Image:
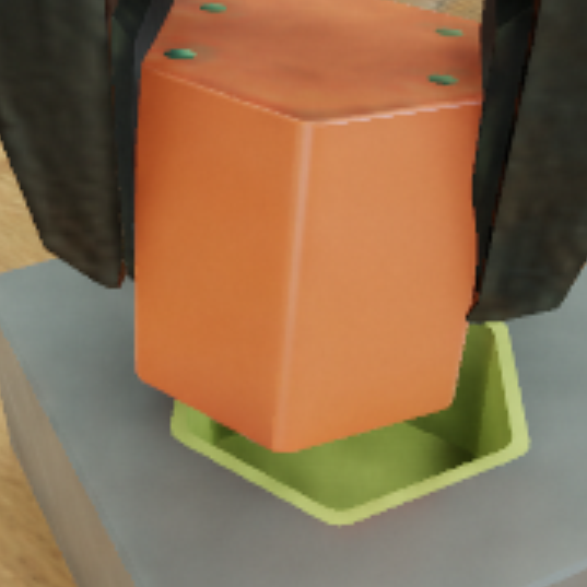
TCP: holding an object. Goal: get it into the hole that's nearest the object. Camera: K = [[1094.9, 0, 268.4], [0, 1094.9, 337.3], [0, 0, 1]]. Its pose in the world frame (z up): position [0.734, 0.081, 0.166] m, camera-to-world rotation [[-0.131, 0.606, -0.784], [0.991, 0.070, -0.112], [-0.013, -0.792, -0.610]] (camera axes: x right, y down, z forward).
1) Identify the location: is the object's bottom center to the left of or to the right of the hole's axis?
Left
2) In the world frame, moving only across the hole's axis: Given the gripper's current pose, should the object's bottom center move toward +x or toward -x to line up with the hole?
+x
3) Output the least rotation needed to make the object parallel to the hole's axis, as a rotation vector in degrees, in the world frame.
[4, 5, 0]
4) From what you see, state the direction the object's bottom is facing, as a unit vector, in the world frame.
[0.08, -0.06, -0.99]
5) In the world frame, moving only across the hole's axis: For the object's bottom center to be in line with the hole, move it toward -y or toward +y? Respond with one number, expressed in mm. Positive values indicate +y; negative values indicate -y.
+6.7
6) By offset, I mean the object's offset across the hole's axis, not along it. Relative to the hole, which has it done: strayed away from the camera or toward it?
away
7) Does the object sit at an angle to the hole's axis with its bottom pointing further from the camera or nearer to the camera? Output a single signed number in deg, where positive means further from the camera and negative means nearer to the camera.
-4
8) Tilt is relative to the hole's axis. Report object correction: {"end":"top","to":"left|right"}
{"end":"top","to":"left"}
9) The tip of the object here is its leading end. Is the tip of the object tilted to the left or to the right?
The tip is tilted to the left.
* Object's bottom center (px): (293, 343)
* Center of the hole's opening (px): (344, 378)
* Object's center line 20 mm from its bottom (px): (306, 202)
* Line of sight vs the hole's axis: 50°
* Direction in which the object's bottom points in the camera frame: [-0.06, 0.83, 0.55]
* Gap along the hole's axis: 4.1 mm
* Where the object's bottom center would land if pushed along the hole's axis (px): (293, 368)
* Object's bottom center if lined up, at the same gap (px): (345, 353)
